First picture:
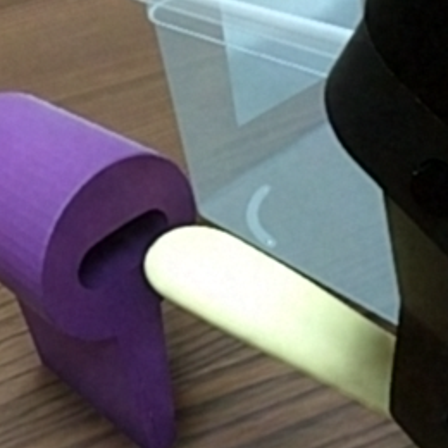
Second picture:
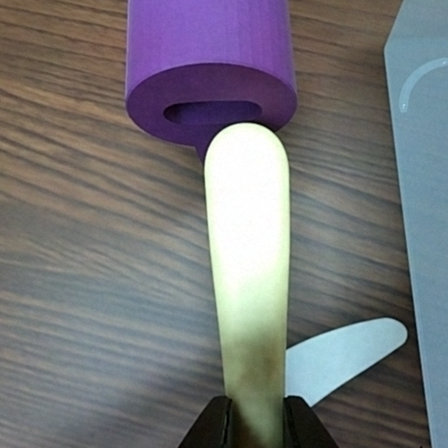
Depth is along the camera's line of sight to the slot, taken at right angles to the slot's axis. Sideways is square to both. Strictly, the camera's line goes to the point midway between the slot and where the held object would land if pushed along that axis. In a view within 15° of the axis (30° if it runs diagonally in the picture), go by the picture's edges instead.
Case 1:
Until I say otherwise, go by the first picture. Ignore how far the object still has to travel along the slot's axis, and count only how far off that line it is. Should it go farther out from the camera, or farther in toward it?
Farther in toward the camera, 7.4 mm.

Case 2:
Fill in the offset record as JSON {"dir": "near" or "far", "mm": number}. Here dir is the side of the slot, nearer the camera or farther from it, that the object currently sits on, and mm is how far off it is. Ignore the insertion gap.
{"dir": "far", "mm": 7.4}

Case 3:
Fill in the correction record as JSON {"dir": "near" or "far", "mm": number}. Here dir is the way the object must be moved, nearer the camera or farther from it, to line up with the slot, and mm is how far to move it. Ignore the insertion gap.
{"dir": "near", "mm": 7.4}

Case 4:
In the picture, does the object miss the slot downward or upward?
It misses upward in the picture.

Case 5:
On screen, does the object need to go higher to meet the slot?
No
